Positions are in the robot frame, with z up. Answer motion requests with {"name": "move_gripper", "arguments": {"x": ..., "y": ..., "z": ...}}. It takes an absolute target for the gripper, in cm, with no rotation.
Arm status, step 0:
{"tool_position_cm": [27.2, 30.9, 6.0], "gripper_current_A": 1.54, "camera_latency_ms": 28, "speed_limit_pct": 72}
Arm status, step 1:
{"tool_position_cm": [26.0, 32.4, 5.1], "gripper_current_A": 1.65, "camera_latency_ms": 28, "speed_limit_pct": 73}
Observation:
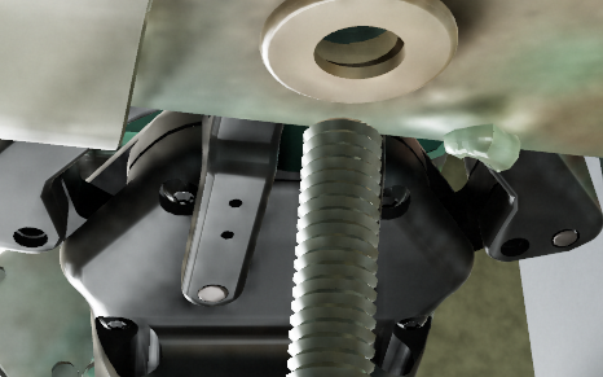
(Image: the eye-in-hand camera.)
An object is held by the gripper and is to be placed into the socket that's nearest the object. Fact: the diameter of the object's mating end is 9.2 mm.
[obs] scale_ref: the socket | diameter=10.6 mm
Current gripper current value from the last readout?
1.65 A
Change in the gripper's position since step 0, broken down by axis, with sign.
[-1.2, 1.5, -0.9]
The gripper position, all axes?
[26.0, 32.4, 5.1]
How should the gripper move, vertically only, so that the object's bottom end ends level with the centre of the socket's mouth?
{"name": "move_gripper", "arguments": {"x": 26.0, "y": 32.4, "z": 4.0}}
